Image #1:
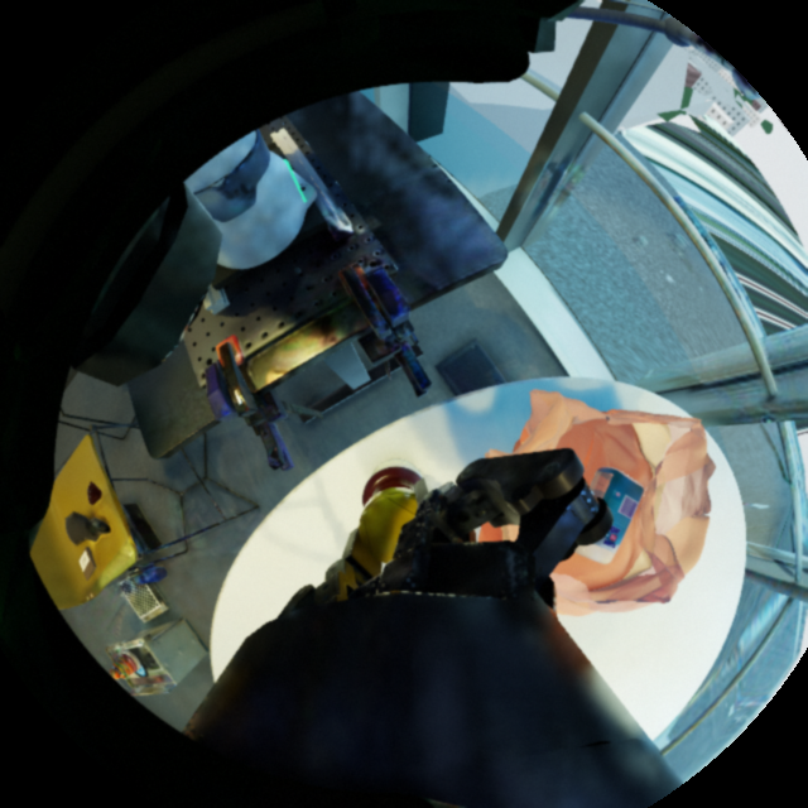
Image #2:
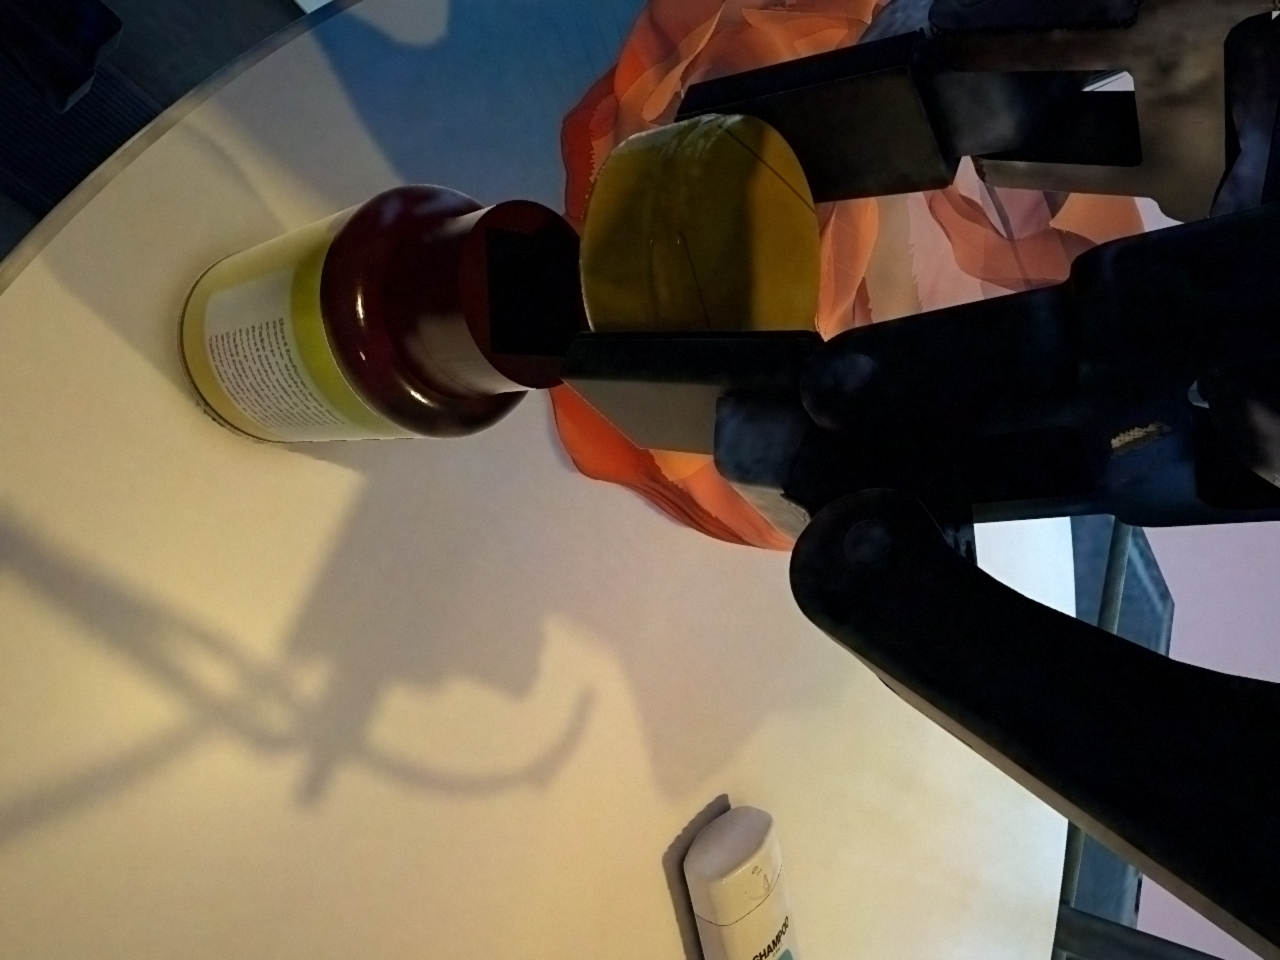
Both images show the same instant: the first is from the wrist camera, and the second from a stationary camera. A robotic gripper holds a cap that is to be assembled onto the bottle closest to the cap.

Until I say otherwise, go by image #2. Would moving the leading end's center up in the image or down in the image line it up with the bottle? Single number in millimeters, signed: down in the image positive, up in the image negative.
-0.2
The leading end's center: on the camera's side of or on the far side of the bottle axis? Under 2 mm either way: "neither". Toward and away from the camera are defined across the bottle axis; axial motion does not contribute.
neither
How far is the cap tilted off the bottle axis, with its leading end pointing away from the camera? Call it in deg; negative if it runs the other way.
-2.2
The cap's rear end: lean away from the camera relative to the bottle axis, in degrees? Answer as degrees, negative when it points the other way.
2.2
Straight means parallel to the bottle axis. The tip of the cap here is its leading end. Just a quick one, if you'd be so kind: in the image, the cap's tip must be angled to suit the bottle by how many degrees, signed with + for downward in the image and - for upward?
+5.5°
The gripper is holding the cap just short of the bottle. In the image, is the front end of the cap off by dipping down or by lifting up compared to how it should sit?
up
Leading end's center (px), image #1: (397, 521)
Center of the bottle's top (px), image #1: (396, 508)
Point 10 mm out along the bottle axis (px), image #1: (396, 512)
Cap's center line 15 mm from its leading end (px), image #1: (398, 532)
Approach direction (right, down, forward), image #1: [-0.02, 0.09, 1.00]
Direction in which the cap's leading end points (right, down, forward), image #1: [-0.05, -0.01, 1.00]
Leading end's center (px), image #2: (668, 271)
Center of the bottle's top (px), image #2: (536, 296)
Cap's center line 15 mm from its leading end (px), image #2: (753, 264)
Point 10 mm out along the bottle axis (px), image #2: (575, 288)
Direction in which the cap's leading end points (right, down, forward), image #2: [-0.78, -0.10, 0.62]
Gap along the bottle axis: 30.1 mm
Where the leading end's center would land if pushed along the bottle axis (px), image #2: (538, 297)
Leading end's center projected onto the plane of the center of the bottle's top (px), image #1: (397, 509)
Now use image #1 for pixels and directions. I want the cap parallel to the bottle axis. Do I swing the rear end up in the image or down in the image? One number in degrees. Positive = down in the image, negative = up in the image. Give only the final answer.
-5.7
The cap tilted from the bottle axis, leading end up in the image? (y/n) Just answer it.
Yes
